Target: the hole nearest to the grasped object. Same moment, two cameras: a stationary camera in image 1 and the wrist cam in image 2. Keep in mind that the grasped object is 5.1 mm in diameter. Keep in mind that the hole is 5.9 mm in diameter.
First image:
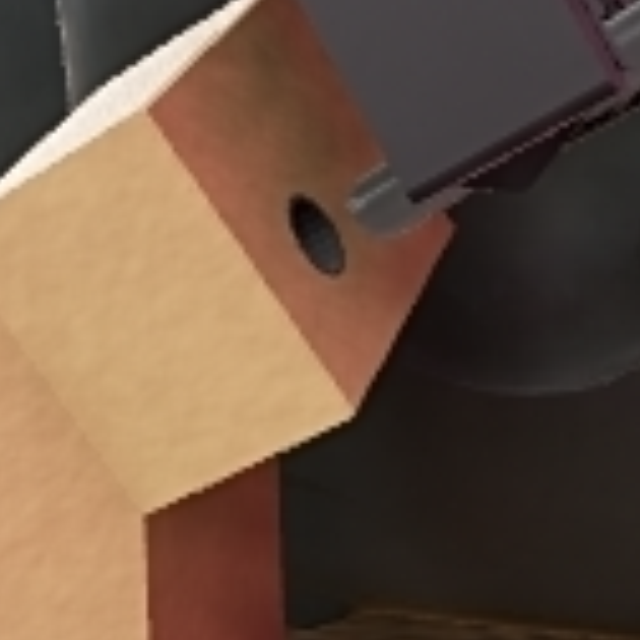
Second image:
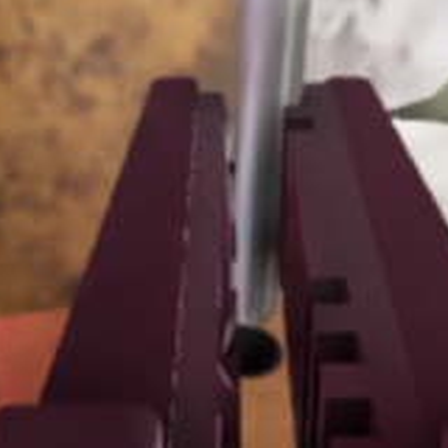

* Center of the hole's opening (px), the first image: (316, 235)
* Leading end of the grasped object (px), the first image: (366, 214)
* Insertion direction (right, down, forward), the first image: [-0.73, 0.42, 0.54]
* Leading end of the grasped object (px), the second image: (252, 308)
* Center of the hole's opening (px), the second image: (246, 350)
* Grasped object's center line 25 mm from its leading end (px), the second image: (272, 62)
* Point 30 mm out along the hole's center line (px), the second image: (269, 52)
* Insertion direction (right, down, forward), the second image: [-0.04, 0.92, 0.38]
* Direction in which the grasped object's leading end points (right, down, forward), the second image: [-0.04, 0.90, 0.43]
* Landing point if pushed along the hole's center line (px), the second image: (249, 347)
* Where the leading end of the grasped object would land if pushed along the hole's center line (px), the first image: (317, 241)
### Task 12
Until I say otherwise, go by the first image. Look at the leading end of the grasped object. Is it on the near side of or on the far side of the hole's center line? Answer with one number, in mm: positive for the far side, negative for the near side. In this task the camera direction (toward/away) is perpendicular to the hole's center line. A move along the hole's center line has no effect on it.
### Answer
0
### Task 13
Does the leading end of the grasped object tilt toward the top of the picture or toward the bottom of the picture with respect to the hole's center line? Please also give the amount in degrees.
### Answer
Down, 3.2 degrees
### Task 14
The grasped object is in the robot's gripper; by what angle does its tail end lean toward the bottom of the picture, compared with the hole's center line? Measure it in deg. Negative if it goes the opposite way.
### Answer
-3.2
